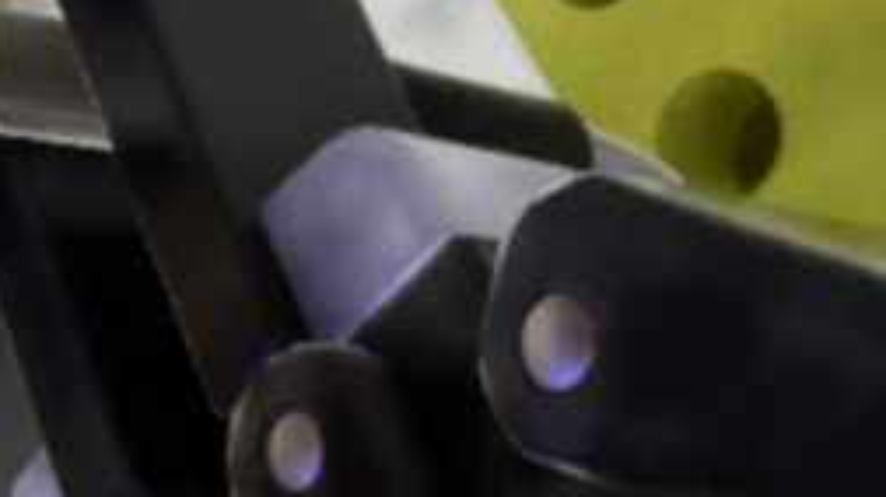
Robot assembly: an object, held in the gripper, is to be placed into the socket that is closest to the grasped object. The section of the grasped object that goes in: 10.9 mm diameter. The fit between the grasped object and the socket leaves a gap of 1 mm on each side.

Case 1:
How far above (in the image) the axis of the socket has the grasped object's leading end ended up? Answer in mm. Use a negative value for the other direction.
-6.2

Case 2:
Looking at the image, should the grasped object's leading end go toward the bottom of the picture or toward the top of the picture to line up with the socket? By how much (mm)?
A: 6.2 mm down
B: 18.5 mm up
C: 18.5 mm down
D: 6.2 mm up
D

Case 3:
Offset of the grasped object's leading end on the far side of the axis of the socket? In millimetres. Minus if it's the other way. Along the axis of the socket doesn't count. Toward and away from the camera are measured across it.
+2.3

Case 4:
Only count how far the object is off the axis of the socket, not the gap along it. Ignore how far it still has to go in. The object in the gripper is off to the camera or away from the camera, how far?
Away from the camera, 2.3 mm.

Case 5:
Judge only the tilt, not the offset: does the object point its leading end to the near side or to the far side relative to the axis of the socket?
near side

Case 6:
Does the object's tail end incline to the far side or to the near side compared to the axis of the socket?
far side

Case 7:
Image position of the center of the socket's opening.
(717, 136)

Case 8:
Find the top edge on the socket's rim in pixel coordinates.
(733, 68)

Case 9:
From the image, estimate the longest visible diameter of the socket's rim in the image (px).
139 px

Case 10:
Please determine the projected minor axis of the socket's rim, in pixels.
124 px

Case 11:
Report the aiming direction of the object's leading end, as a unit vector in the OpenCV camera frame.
[0.62, 0.11, 0.77]

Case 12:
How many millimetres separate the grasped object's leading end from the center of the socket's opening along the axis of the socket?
2.0 mm

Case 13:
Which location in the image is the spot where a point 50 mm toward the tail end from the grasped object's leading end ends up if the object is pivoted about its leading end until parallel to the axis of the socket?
(351, 129)

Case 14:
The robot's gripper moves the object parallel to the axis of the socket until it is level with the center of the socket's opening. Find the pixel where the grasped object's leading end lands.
(680, 195)
